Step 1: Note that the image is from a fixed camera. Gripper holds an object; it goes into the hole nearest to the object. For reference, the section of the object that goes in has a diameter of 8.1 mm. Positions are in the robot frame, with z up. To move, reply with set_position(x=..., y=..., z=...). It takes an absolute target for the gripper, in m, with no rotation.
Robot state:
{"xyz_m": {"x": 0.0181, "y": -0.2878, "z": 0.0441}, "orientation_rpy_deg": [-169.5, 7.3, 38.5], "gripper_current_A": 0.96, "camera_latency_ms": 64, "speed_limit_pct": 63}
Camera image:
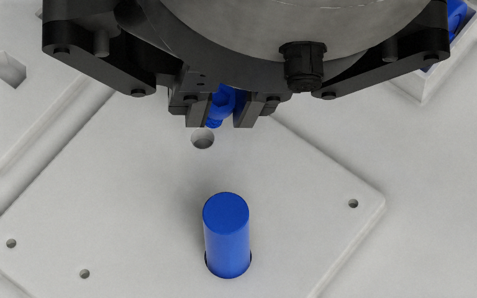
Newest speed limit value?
63%

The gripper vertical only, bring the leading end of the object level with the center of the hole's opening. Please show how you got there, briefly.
Now at {"x": 0.0181, "y": -0.2878, "z": 0.0441}
Move by {"x": 0.0000, "y": 0.0000, "z": -0.0025}
x: 0.0181 + 0.0000 = 0.0181
y: -0.2878 + 0.0000 = -0.2878
z: 0.0441 - 0.0025 = 0.0416
Answer: set_position(x=0.0181, y=-0.2878, z=0.0416)

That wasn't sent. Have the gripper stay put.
set_position(x=0.0181, y=-0.2878, z=0.0441)
